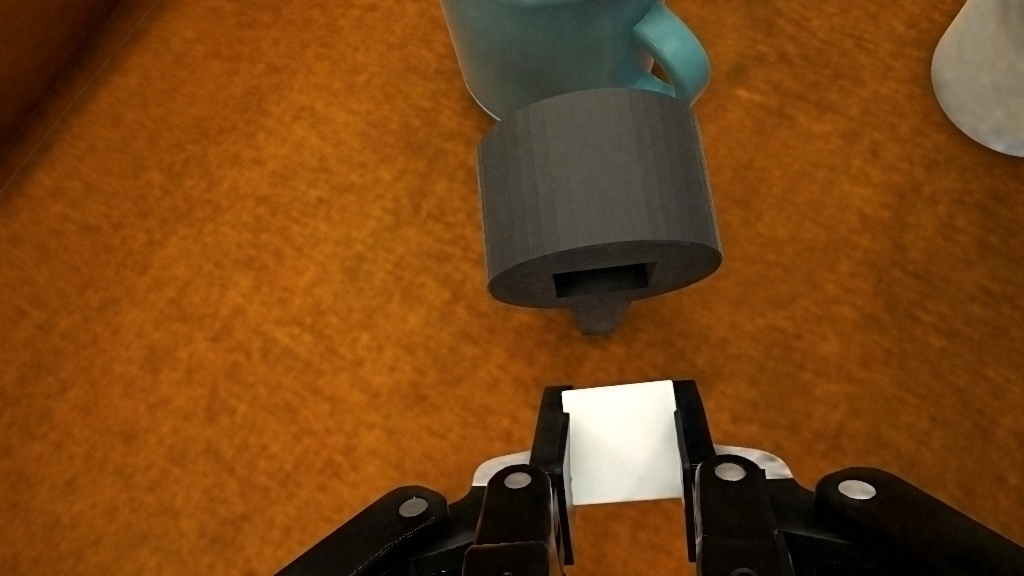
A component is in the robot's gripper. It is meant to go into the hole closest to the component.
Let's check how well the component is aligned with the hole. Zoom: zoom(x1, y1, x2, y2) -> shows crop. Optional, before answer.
zoom(400, 130, 770, 500)
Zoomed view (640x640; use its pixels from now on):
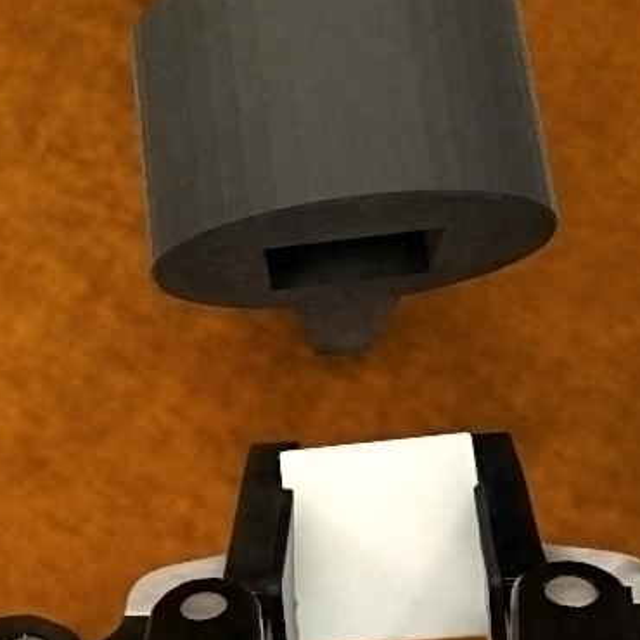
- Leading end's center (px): [378, 450]
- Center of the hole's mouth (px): [351, 261]
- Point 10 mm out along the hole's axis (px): [360, 328]
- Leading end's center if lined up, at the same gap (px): [377, 453]
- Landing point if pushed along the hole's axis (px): [351, 255]
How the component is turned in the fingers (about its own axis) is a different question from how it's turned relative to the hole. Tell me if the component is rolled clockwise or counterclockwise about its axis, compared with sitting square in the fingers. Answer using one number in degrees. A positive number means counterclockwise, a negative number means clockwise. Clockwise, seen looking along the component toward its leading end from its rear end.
0
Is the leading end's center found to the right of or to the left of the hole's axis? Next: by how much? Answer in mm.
0.2 mm right
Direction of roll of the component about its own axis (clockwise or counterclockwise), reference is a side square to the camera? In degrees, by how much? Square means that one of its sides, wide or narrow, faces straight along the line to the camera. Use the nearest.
2° counterclockwise
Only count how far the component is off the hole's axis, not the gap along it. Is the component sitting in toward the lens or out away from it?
in
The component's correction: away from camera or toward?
Away from the camera.
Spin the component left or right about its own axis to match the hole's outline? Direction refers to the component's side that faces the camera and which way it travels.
Right
